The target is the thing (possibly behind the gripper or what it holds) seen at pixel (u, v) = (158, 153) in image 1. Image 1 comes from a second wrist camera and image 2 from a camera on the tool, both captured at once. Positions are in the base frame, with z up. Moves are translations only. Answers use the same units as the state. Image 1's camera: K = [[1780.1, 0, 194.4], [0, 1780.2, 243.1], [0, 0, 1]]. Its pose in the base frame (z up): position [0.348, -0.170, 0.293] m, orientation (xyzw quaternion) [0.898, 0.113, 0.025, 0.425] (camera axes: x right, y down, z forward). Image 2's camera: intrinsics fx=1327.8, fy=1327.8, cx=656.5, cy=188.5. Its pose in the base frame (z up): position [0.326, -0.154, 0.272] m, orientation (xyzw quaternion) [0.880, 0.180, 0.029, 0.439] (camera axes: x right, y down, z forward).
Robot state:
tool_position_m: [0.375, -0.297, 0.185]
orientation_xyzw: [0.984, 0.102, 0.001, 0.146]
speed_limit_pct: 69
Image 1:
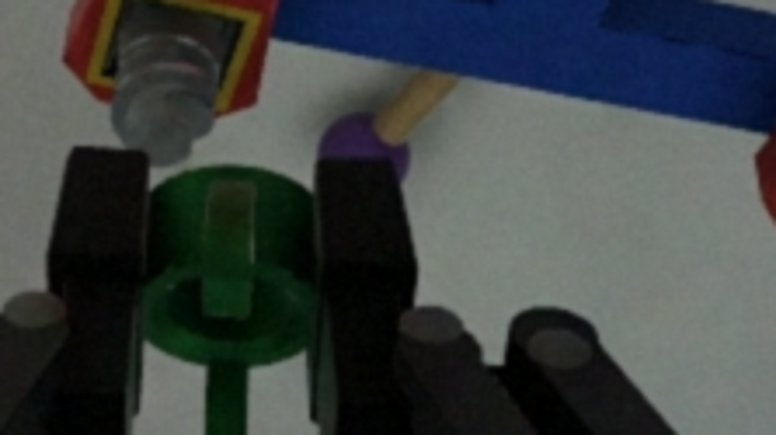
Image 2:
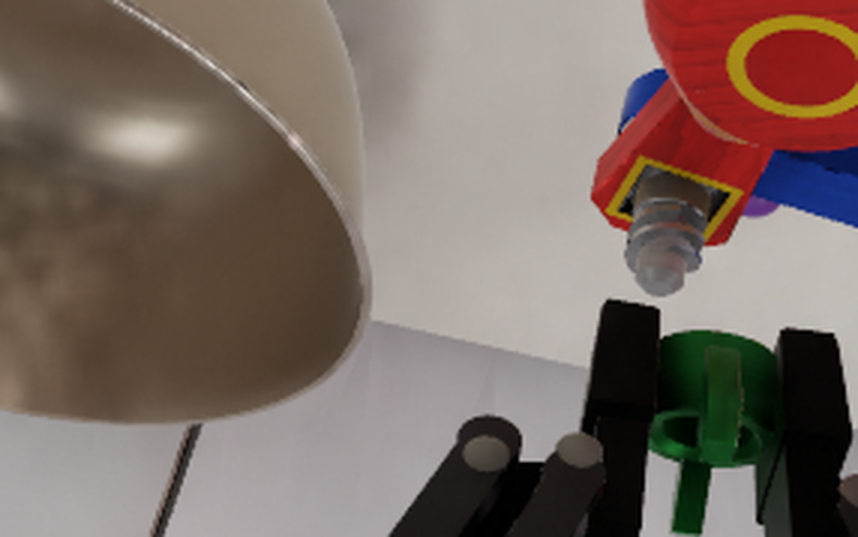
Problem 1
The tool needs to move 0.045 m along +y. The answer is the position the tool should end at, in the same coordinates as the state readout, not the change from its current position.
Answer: [0.375, -0.252, 0.185]
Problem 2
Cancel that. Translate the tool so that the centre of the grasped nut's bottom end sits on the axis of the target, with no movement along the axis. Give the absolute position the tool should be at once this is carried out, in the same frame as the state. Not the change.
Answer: [0.369, -0.305, 0.185]
